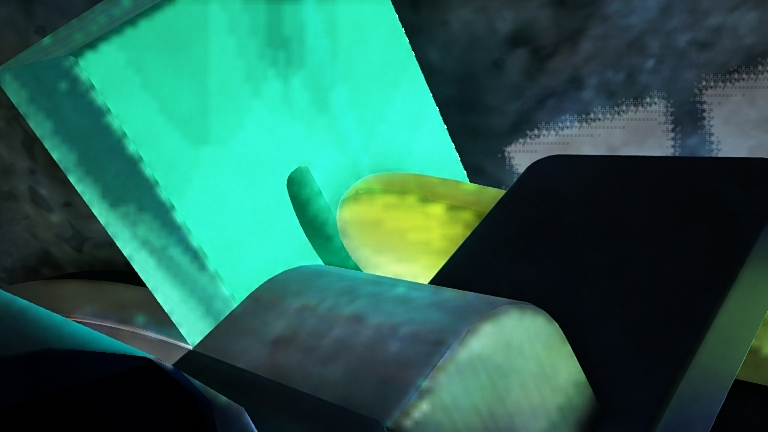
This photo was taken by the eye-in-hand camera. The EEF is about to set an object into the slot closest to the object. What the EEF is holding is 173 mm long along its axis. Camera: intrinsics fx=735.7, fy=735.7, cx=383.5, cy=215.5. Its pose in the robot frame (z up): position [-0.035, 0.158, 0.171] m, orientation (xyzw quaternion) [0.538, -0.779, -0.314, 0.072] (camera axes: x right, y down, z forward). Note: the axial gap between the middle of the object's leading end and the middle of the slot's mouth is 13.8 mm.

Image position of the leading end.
(355, 239)

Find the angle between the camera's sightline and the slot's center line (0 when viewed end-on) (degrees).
37 degrees

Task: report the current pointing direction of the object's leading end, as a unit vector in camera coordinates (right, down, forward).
[-0.62, -0.07, 0.78]

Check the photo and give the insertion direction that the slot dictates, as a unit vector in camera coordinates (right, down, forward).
[-0.65, -0.09, 0.75]

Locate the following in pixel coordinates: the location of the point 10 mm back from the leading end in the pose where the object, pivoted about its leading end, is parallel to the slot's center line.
(402, 247)

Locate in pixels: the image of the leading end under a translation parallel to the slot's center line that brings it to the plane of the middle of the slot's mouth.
(299, 229)

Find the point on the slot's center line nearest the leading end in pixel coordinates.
(380, 242)

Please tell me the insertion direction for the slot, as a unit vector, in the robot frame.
[0.00, 0.86, -0.50]

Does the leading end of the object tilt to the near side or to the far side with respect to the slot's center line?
far side

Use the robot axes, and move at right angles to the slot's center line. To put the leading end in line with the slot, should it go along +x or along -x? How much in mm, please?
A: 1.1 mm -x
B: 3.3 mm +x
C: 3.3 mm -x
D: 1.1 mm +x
C

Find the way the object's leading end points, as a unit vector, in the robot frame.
[-0.04, 0.86, -0.52]

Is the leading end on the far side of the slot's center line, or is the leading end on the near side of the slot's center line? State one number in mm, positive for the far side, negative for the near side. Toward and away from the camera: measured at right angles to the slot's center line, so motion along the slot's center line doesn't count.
-4.8

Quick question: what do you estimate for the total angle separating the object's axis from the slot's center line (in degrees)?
3 degrees
